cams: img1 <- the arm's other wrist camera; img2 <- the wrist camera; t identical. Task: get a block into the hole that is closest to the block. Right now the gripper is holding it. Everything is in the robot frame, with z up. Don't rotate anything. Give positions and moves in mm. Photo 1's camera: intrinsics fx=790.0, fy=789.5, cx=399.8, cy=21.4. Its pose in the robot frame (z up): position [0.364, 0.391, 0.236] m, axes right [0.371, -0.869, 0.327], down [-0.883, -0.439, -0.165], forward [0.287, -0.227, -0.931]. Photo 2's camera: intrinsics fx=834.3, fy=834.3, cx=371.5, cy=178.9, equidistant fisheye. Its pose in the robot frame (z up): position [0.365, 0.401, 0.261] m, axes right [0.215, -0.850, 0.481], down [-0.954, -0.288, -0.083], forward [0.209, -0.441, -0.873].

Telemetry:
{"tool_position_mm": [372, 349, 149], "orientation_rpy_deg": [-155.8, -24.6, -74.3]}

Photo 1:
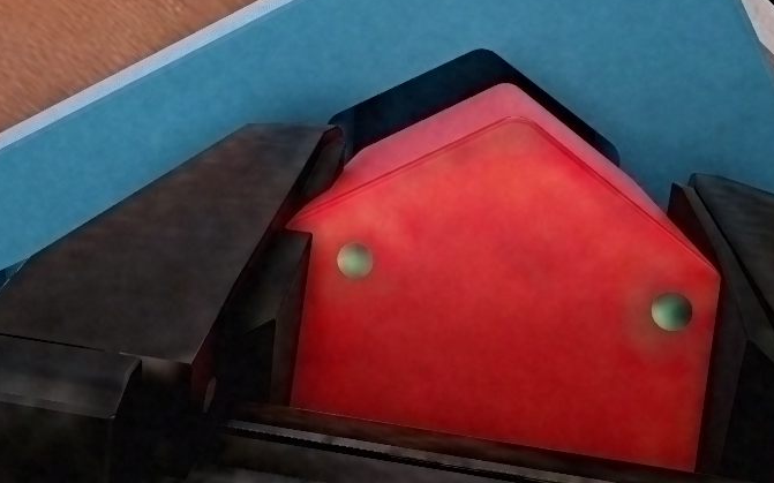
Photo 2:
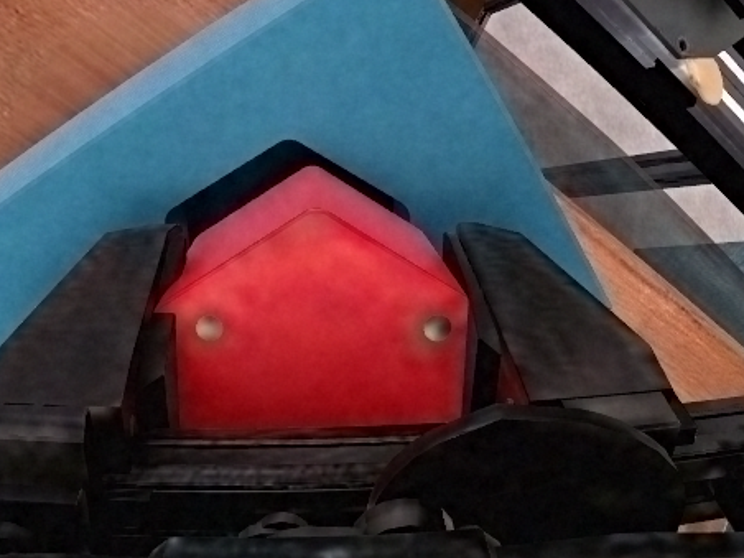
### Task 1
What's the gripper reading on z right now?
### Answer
149 mm
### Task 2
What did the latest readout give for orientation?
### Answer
[-155.8, -24.6, -74.3]
